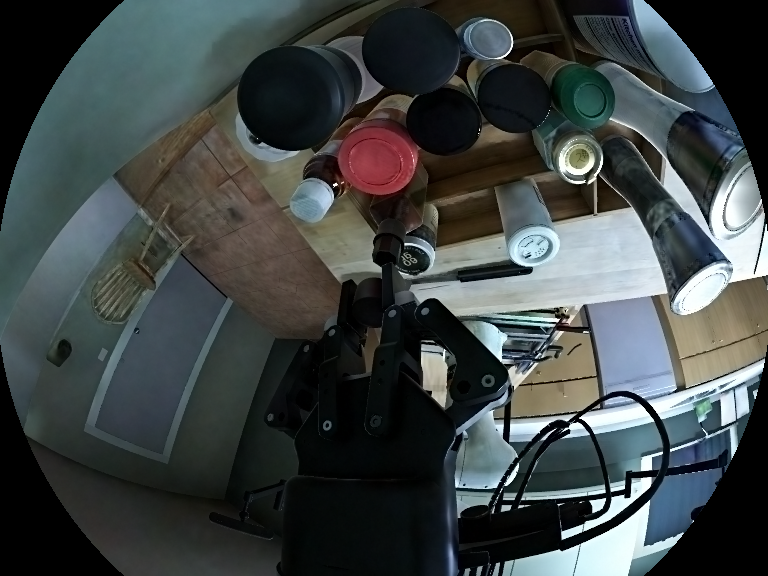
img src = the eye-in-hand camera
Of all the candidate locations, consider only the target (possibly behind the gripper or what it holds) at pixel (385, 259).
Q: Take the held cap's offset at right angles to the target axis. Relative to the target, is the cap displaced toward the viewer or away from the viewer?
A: Toward the viewer
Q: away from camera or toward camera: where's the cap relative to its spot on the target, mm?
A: toward camera, 6 mm
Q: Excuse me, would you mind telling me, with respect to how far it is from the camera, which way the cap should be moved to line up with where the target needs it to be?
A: Farther from the camera
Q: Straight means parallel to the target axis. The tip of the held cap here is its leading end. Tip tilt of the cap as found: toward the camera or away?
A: As found, the tip is tilted 16° away from the camera.
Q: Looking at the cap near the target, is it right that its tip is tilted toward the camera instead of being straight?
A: No
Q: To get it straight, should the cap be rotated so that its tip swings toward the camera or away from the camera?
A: Toward the camera
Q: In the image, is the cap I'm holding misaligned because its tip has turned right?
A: No
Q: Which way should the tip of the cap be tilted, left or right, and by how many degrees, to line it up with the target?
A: Right, 4 degrees
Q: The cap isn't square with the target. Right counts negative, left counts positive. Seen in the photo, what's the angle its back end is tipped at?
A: -4°
